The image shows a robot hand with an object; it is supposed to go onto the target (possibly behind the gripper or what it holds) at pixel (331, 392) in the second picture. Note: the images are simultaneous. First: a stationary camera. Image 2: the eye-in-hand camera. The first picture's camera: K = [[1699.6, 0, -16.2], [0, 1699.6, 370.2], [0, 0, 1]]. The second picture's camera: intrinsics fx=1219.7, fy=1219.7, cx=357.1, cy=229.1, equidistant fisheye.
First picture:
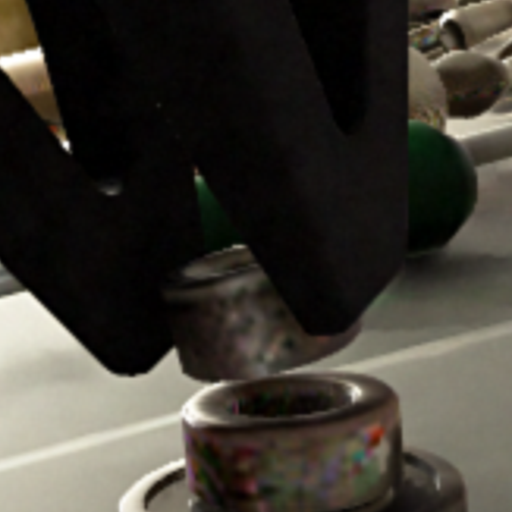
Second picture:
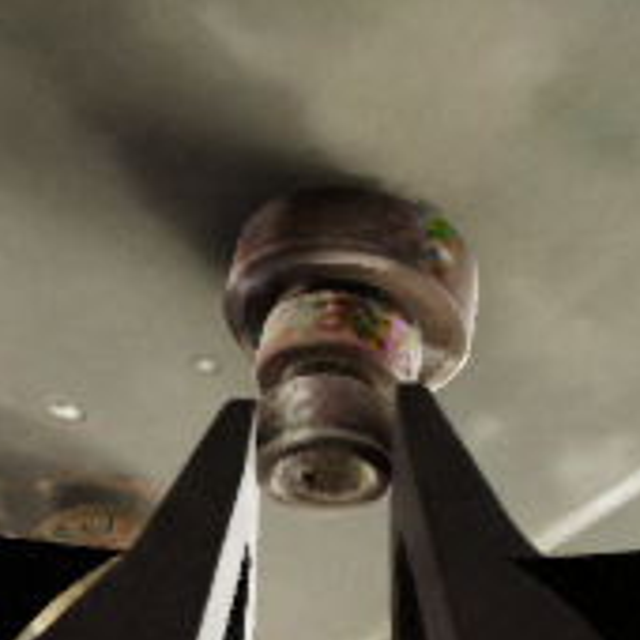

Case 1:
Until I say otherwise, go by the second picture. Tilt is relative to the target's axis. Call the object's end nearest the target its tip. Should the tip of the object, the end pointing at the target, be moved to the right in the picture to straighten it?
Yes

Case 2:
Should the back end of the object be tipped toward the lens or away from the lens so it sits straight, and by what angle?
Away from the lens, 3.4°

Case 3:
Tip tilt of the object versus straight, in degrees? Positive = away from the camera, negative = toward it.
+3.4°

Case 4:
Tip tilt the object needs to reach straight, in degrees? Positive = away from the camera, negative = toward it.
-3.4°

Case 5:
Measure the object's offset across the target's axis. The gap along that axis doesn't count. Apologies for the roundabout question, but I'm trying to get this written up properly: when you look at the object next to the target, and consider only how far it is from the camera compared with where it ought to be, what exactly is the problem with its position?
It's too close to the camera
